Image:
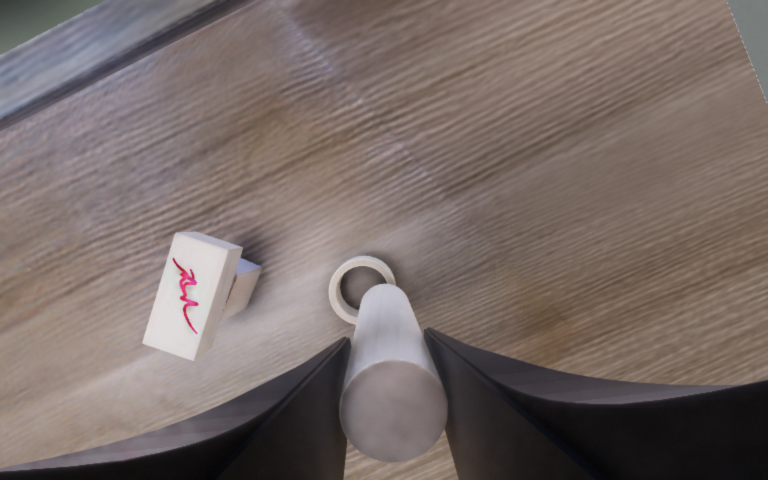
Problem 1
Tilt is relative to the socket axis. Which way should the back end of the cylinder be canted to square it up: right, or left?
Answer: It should be canted left.

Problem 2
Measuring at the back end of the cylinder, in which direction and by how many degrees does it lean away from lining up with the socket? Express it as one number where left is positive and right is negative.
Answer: -2°

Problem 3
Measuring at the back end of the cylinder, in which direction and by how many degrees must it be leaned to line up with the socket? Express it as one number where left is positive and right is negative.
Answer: +2°

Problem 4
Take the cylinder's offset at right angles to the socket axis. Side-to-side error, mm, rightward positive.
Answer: 15.2 mm

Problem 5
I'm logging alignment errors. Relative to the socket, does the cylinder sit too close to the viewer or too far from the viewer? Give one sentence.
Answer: It sits too far from the viewer.

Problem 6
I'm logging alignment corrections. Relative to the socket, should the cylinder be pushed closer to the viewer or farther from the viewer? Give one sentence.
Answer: It should be pushed closer to the viewer.

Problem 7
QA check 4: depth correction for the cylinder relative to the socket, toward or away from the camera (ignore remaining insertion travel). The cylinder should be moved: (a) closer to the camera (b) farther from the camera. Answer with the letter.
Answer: a
